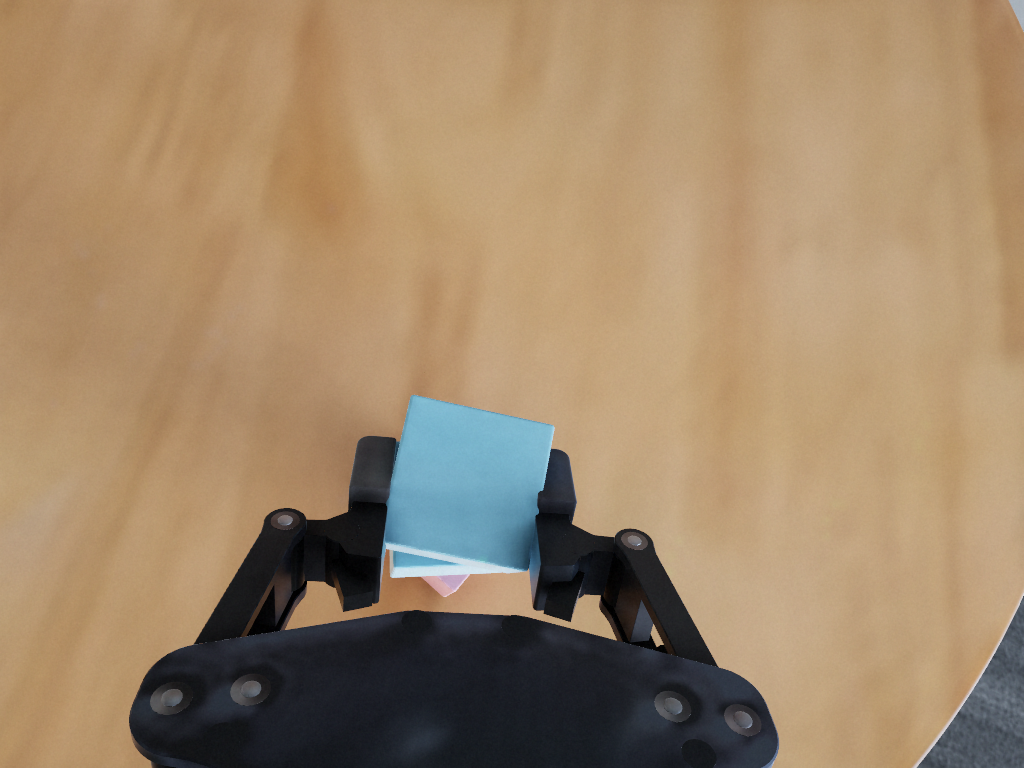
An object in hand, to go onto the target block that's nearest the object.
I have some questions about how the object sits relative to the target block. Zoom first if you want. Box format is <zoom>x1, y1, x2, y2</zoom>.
<zoom>320, 340, 560, 580</zoom>
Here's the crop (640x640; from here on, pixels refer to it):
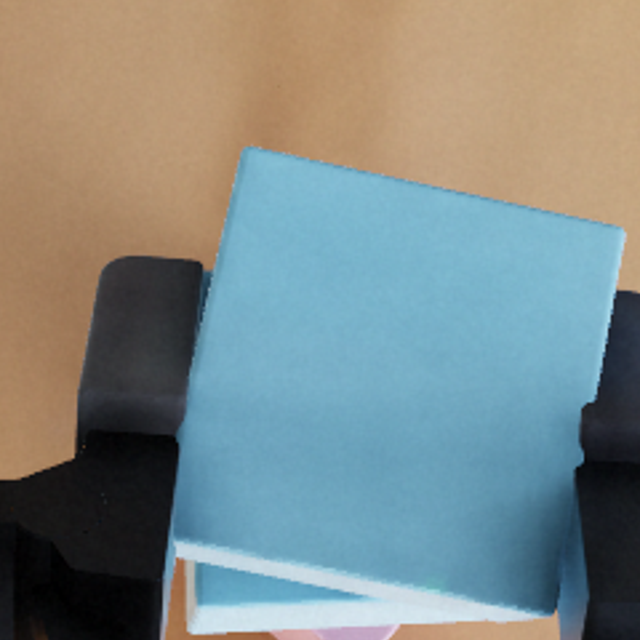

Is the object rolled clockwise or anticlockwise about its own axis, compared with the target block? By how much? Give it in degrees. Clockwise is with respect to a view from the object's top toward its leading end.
clockwise, 13.9°

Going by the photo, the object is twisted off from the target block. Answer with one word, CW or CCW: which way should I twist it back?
CCW

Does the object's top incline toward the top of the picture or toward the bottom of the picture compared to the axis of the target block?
down

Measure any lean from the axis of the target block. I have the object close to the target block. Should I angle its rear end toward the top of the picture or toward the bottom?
Top

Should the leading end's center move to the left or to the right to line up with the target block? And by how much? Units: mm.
left, 0.1 mm

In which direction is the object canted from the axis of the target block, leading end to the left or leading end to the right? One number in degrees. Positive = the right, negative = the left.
2.4

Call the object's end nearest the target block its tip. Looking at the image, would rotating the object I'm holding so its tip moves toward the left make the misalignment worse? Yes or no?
No

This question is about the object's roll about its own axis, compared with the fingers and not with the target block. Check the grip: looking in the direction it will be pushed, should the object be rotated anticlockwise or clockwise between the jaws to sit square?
It should be rotated anticlockwise between the jaws.

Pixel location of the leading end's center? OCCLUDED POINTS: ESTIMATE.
(370, 417)

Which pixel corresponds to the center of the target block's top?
(363, 429)

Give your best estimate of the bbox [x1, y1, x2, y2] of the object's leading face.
[162, 216, 569, 623]

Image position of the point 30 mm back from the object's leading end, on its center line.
(397, 377)

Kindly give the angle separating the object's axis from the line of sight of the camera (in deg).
6.8°

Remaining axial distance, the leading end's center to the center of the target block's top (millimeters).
Unclear from nearly end-on: probably 0 to 14 mm. A side view would settle it.

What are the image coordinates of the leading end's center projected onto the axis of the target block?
(369, 421)

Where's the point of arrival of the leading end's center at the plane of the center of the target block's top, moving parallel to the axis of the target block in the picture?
(365, 426)
